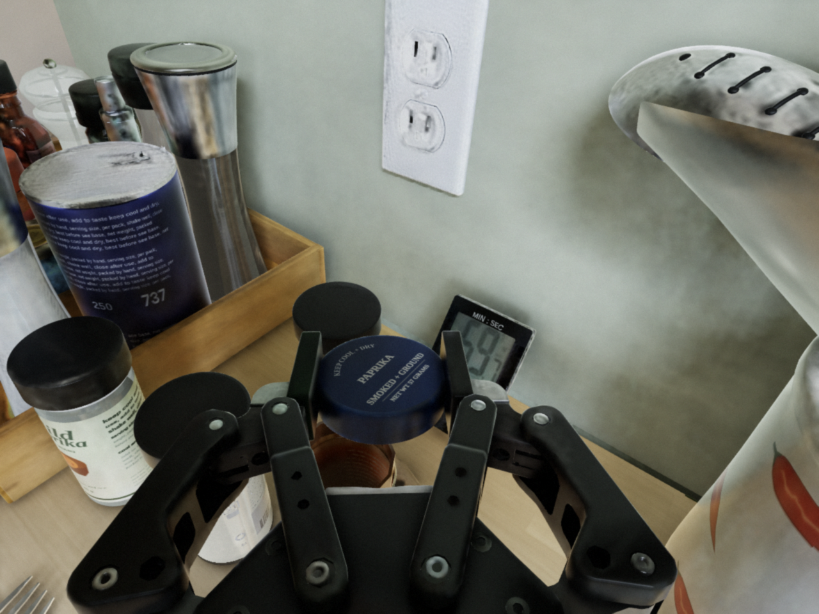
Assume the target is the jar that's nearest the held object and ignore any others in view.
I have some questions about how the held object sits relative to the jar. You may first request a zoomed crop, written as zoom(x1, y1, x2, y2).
zoom(210, 270, 520, 580)
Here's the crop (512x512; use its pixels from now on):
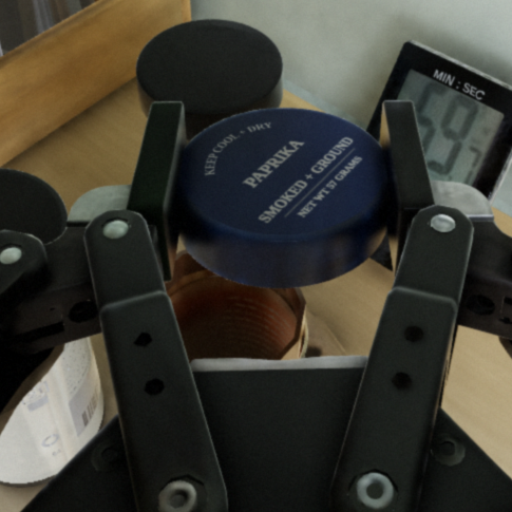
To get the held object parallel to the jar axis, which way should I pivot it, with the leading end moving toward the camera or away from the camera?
away
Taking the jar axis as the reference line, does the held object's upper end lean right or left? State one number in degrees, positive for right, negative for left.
-1
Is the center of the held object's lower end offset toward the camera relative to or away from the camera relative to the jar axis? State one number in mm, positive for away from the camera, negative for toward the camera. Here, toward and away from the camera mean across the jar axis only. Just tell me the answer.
2
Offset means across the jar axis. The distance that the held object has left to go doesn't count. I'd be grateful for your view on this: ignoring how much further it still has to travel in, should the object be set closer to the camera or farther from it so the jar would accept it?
closer
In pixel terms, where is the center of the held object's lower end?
(283, 211)
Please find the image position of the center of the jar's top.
(222, 307)
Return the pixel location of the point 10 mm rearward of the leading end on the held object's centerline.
(282, 177)
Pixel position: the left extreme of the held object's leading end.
(176, 215)
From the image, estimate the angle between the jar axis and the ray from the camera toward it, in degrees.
34 degrees
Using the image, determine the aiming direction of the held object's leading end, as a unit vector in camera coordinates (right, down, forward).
[-0.02, 0.86, 0.51]
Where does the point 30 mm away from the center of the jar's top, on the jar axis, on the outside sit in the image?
(218, 235)
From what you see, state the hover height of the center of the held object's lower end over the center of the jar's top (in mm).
36 mm
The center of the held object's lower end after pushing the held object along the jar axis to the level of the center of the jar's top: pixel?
(280, 300)
